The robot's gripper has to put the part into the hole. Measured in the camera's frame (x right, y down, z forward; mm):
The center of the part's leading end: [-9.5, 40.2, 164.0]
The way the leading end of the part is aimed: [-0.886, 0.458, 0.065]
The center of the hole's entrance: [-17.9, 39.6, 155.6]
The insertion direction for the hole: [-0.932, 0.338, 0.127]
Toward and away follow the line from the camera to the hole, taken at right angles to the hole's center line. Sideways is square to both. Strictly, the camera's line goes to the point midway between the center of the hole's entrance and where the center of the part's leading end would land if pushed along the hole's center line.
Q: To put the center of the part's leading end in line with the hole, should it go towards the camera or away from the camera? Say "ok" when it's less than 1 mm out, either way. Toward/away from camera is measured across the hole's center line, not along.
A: towards
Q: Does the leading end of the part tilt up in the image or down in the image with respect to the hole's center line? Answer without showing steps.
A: down
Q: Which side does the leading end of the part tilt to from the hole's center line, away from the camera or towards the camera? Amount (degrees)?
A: 1.9° towards
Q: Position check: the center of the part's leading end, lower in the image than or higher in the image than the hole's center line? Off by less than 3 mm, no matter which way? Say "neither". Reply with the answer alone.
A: neither
